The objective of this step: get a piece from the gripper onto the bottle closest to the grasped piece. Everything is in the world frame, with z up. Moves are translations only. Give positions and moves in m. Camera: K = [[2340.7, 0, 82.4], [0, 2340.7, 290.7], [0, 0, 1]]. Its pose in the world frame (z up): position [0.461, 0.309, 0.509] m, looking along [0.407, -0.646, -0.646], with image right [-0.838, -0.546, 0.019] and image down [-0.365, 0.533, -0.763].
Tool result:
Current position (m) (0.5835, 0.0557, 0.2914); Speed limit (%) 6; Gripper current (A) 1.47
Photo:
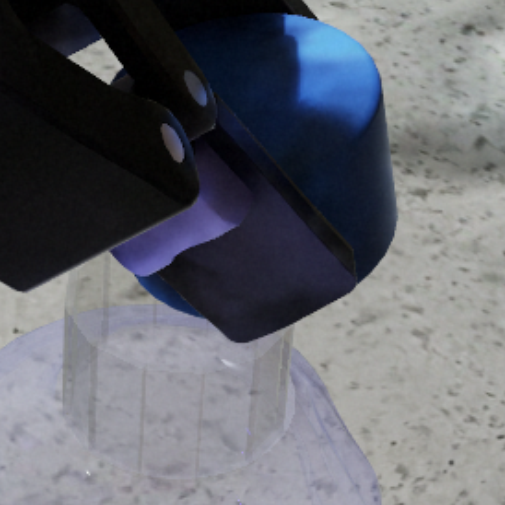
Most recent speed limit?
6%

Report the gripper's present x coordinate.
0.5835
